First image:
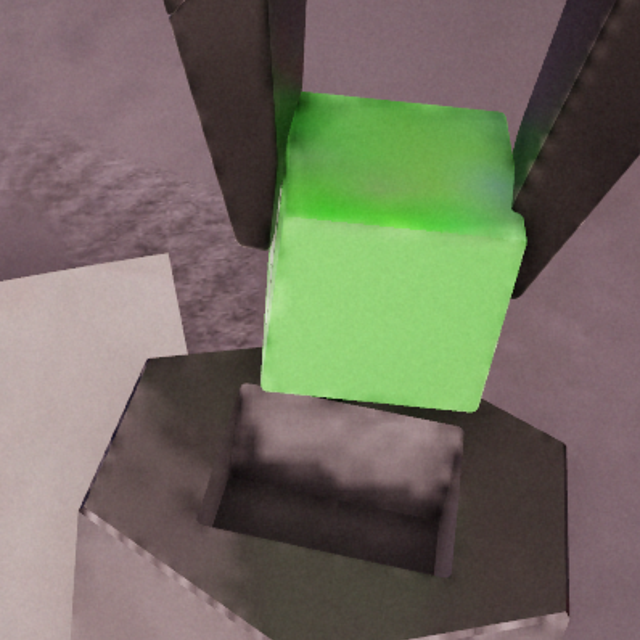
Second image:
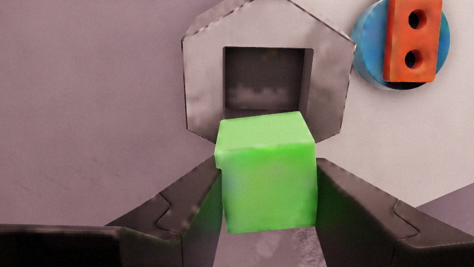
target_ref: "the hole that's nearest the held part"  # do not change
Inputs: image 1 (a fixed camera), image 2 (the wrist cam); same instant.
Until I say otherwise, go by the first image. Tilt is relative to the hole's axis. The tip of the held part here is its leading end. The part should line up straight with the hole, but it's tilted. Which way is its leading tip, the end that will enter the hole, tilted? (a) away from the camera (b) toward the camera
a
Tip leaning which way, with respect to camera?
Away from the camera.
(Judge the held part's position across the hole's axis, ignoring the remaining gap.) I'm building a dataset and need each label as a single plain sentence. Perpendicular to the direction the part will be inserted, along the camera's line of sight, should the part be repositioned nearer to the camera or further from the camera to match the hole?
It should be repositioned nearer to the camera.
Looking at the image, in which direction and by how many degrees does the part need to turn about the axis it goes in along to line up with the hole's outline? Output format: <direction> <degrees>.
clockwise 8
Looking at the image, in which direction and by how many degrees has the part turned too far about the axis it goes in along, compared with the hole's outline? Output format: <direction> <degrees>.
counterclockwise 8
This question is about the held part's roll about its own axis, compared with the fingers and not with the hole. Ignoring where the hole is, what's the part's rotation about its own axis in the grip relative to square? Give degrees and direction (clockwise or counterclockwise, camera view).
8° counterclockwise
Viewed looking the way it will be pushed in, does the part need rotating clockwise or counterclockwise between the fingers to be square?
clockwise
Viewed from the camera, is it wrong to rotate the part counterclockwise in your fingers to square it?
Yes
